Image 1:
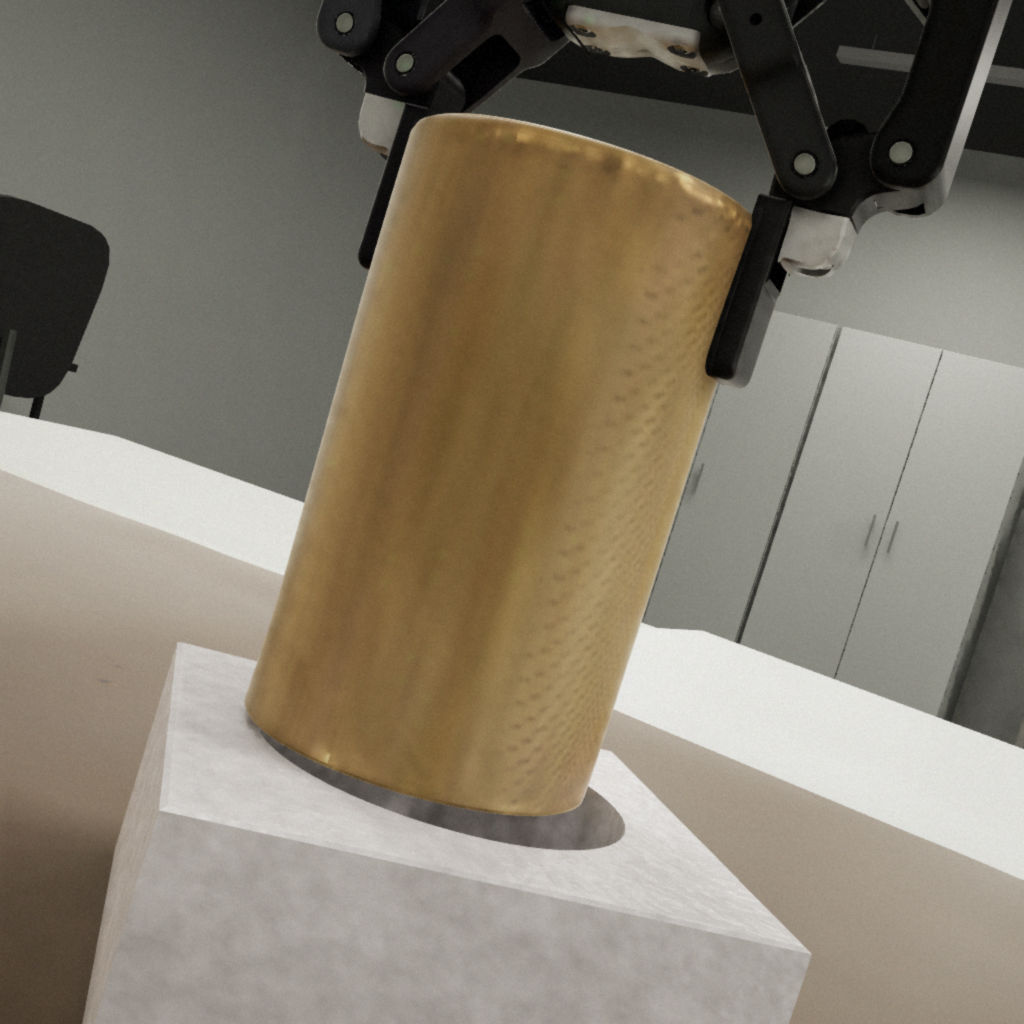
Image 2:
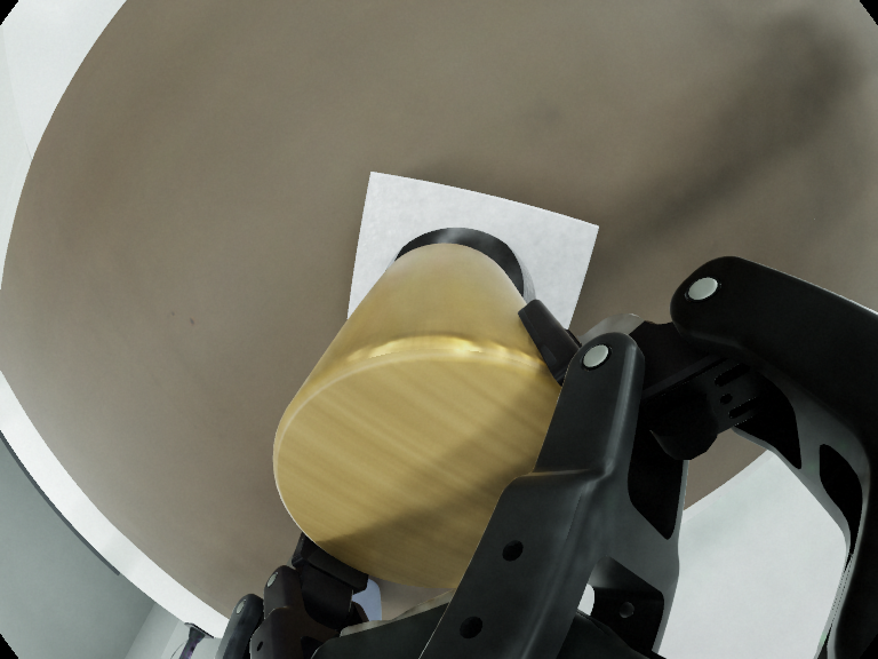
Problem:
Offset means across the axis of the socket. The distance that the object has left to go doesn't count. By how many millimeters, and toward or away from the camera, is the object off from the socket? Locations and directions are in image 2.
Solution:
5 mm away from the camera.
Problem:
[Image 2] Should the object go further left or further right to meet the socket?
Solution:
right
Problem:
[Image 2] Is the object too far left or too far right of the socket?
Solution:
left
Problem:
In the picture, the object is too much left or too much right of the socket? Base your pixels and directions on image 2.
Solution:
Too much left
